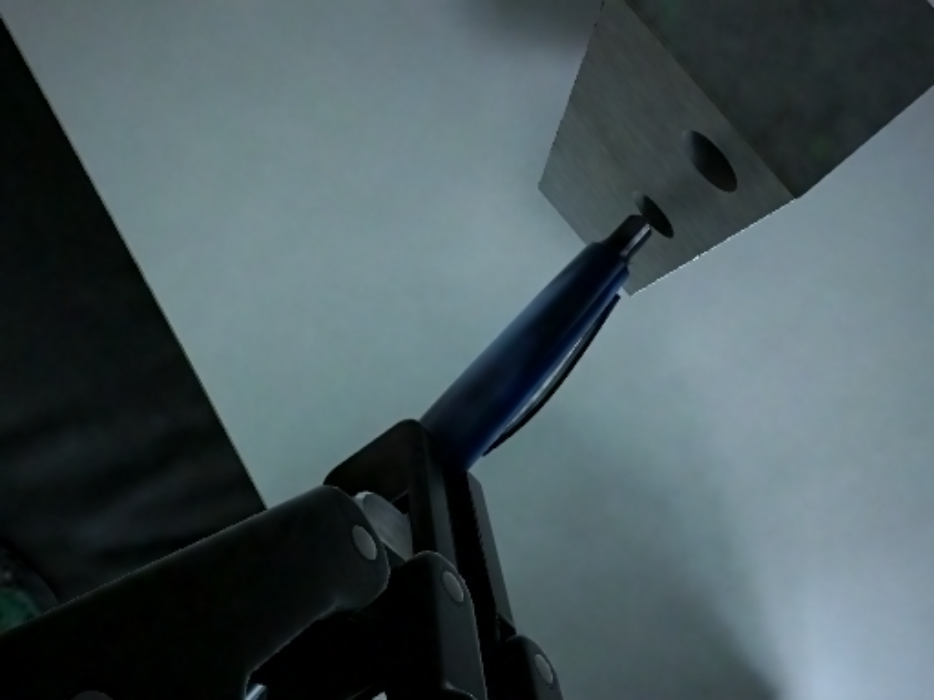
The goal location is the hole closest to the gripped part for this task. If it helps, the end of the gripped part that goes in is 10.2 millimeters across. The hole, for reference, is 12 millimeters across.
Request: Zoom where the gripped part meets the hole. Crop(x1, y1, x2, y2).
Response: crop(470, 100, 760, 390)
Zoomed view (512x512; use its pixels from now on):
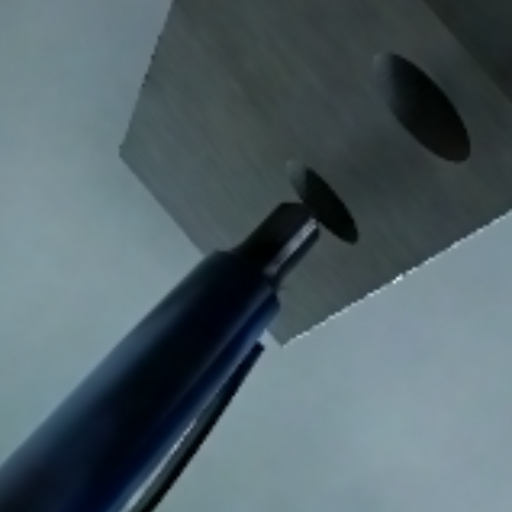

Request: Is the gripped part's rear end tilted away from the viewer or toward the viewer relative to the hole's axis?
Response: toward

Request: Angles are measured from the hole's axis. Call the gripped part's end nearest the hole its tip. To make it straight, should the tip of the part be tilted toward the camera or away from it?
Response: The tip should be tilted 8.4° toward the camera.

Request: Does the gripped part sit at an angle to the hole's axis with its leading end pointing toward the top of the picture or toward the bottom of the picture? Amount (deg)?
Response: up, 7.8 degrees

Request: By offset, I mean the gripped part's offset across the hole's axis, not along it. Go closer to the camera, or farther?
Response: Farther.

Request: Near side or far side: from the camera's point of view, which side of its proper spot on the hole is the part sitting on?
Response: Near side

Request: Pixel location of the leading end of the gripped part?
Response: [307, 212]

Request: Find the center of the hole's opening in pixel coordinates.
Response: [321, 202]

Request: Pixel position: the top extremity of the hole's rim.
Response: [287, 161]

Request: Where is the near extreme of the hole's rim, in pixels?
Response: [334, 191]

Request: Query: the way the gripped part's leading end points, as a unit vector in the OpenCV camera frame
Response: [0.66, -0.73, 0.18]

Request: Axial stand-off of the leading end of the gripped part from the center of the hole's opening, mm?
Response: 3 mm

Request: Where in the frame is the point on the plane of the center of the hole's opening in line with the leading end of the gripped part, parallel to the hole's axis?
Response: [328, 194]

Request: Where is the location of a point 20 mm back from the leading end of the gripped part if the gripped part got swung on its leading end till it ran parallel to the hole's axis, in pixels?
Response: [168, 328]

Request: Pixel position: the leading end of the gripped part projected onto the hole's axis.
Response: [301, 219]
